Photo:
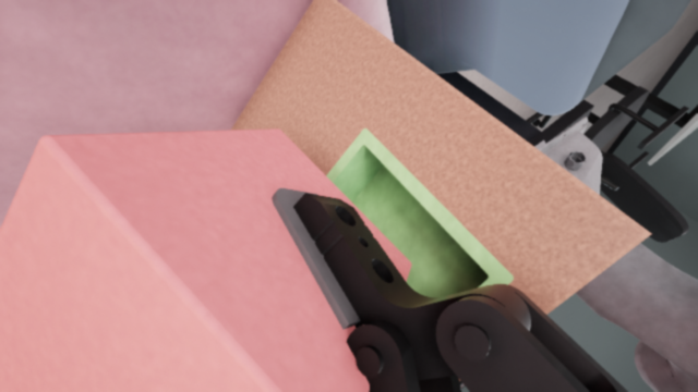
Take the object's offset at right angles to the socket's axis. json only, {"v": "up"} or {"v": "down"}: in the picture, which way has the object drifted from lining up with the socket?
{"v": "up"}
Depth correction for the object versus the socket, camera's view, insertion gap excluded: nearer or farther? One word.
nearer
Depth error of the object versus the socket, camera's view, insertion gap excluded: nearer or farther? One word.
farther
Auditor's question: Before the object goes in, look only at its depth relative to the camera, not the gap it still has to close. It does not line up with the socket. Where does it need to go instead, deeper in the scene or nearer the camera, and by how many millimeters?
Nearer the camera, 21 mm
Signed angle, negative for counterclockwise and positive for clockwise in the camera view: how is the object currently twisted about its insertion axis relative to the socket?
4°
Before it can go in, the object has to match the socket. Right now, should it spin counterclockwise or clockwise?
counterclockwise
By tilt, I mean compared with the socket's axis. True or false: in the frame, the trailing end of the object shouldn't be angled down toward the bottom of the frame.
True
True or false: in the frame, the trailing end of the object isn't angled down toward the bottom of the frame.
False
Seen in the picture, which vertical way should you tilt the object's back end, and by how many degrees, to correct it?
Up, 21°
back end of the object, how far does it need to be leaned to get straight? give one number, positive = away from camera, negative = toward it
+14°
